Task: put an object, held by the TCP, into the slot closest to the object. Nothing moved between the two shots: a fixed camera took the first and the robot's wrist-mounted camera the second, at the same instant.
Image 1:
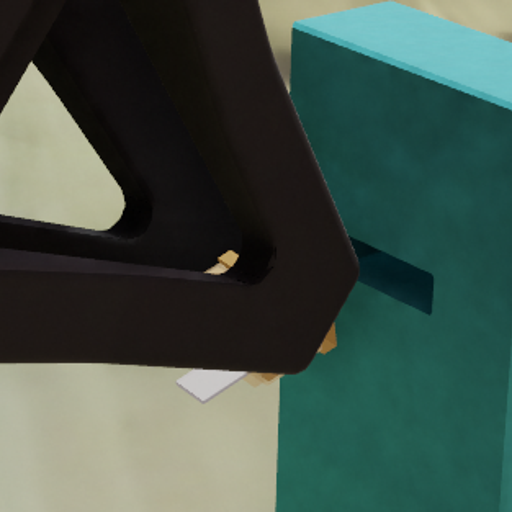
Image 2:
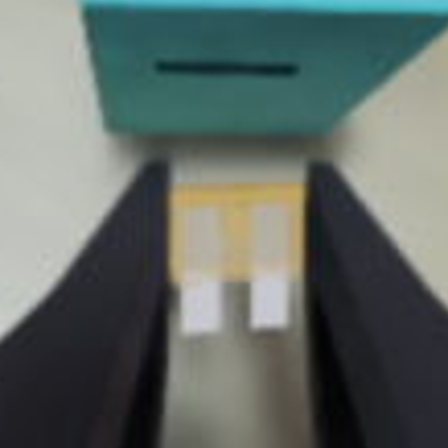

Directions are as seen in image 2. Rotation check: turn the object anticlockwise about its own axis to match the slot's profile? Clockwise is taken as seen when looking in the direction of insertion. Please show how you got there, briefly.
Across its leading end, its midline runs from (164, 188) to (304, 183)
Matched to the slot, that would run from (163, 186) to (307, 185)
So it's rolled about 9° clockwise
Final answer: Yes

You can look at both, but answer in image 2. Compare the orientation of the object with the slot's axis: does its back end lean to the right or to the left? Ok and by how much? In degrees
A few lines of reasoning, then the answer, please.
Leading end at (236, 186)
10 mm back along its center line: (235, 265)
If it were straight, that would be at (236, 268)
The difference has a component of 1.1 px to the left
At about 7.99 px/mm, that's 1.1 / 7.99 = 0.1 mm
Its back end leans asin(0.1 / 10) = 1° that way, so its leading end points to the right
Final answer: Left, 1°

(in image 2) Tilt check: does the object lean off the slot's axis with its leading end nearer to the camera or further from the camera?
Nearer
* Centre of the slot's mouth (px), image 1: (378, 270)
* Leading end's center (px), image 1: (282, 297)
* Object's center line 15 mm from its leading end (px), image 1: (183, 361)
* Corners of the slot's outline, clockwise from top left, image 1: (327, 226), (434, 275), (431, 316), (326, 265)
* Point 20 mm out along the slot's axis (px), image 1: (245, 307)
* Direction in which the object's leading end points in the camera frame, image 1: [0.79, -0.50, 0.36]
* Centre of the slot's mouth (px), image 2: (228, 68)
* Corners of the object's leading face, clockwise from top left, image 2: (161, 185), (298, 180), (310, 186), (168, 192)
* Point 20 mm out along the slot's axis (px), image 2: (229, 224)
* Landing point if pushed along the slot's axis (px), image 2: (234, 68)
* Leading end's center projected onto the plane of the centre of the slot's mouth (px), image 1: (383, 268)
